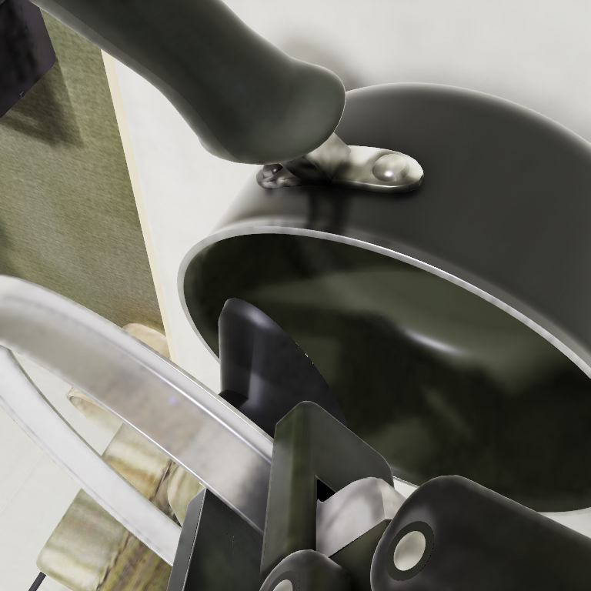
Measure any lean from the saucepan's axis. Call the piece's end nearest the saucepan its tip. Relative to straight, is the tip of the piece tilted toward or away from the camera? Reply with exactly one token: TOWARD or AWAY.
AWAY

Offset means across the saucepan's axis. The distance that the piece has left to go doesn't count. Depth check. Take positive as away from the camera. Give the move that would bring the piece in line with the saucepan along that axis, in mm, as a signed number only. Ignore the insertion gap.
+13.3

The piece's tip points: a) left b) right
b

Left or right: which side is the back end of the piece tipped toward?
Left

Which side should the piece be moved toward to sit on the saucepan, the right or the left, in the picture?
right

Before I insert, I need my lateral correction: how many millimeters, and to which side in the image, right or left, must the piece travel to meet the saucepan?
26.5 mm, right

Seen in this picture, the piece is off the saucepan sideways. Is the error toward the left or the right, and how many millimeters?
Toward the left, 26.5 mm
